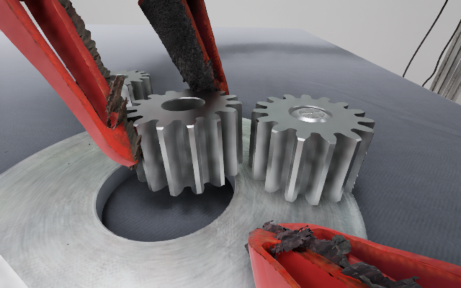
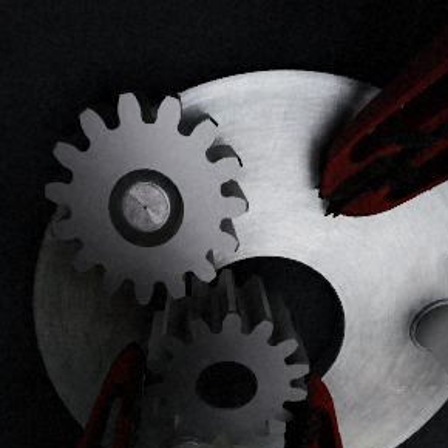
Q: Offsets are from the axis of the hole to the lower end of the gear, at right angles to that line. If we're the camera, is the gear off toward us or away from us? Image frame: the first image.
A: away from us
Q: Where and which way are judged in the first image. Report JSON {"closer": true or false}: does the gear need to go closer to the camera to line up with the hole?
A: {"closer": true}
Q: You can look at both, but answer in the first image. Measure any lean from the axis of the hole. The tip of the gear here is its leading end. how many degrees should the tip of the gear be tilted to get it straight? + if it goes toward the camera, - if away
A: -3°
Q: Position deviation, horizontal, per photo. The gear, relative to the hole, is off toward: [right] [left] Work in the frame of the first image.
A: Right
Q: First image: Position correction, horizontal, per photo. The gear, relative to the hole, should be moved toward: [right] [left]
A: Left
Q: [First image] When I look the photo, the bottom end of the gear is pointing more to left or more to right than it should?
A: right
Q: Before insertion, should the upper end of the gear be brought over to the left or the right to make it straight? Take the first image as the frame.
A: right
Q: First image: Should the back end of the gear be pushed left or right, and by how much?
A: Right, 2°
